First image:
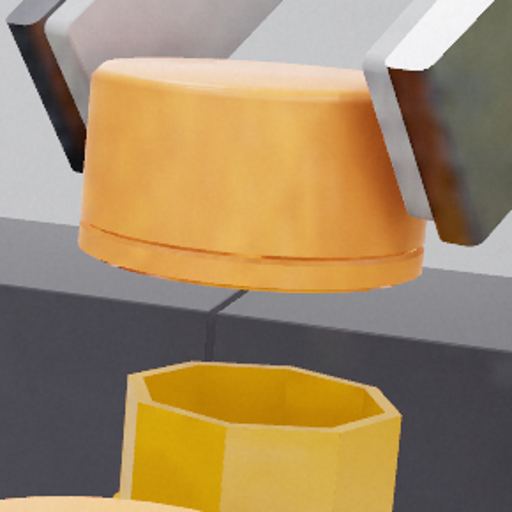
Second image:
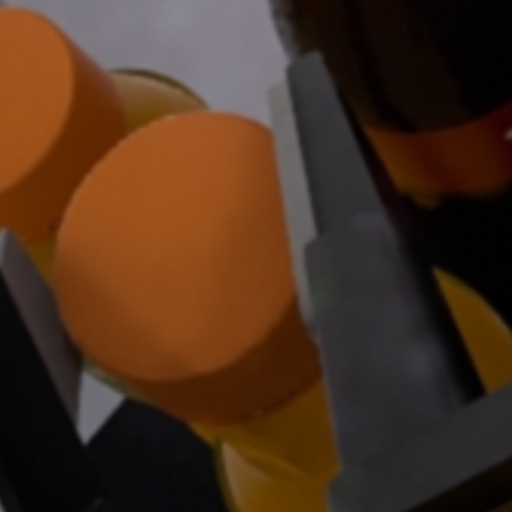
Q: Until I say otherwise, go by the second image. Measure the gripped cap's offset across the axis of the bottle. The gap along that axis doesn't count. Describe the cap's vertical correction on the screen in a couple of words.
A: Move it down
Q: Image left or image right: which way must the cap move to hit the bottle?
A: Image right
